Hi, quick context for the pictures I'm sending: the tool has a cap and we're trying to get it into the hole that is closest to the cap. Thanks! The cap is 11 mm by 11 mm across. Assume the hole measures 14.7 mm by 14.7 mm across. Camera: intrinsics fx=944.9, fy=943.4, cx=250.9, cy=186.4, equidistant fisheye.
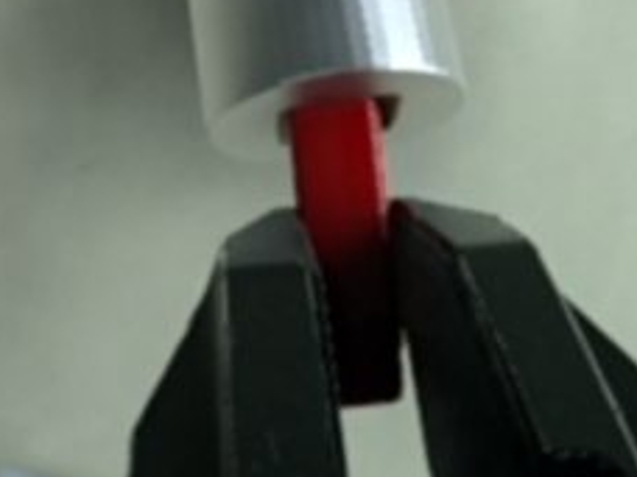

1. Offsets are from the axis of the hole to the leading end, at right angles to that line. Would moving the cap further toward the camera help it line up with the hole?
No
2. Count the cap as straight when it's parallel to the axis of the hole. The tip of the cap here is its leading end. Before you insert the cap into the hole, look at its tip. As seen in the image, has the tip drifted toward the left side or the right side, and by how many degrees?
The right side, 4 degrees
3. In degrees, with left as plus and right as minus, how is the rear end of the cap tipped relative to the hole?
+4°
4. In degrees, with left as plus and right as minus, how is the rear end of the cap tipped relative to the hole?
+4°
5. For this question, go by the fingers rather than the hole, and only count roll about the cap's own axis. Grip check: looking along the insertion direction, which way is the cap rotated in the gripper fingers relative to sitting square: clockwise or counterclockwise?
Counterclockwise
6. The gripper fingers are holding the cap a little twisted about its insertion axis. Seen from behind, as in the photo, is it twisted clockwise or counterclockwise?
Counterclockwise
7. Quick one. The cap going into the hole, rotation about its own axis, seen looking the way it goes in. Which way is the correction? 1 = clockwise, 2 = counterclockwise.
1
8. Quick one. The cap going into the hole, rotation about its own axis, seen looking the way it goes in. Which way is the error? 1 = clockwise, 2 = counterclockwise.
2
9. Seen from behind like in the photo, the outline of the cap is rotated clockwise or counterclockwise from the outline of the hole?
counterclockwise
